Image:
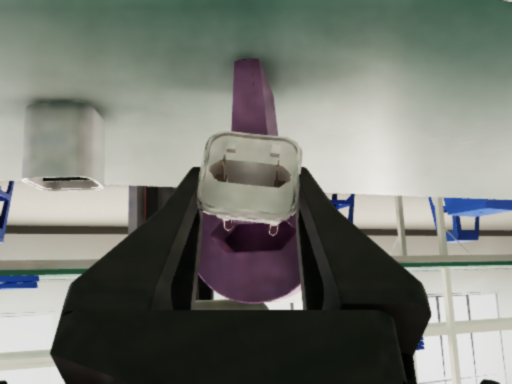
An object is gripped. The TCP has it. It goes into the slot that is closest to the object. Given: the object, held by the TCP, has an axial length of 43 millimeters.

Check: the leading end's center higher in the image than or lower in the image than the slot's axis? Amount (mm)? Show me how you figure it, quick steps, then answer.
Leading end at (250, 230), slot at (252, 233)
Gap along the axis ≈ 4.8 mm
Pushed straight in, it lands at (252, 231)
Its miss has a component of 1.8 px up in the image
Scale that way ≈ 2.46 px/mm
Offset = 1.8 / 2.46 = 0.7 mm
Final answer: higher, 0.7 mm
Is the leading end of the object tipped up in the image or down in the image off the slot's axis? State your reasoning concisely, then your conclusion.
Leading end at (250, 230)
30 mm back along its center line: (250, 189)
If it were straight, that would be at (234, 221)
The difference has a component of 32.3 px up in the image
At about 2.87 px/mm, that's 32.3 / 2.87 = 11.3 mm
Its back end leans asin(11.3 / 30) = 22° that way, so its leading end points down in the image
Final answer: down
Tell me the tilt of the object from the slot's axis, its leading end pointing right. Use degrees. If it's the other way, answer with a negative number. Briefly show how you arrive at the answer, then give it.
Leading end at (250, 230)
30 mm back along its center line: (250, 189)
If it were straight, that would be at (234, 221)
The difference has a component of 14.0 px right
At about 2.85 px/mm, that's 14.0 / 2.85 = 4.9 mm
Its back end leans asin(4.9 / 30) = 9° that way, so its leading end points left
Final answer: -9
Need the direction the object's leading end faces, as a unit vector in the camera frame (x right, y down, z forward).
[0.00, 0.53, 0.85]
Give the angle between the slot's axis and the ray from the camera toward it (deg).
12 degrees
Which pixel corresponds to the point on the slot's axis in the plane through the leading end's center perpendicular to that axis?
(250, 232)
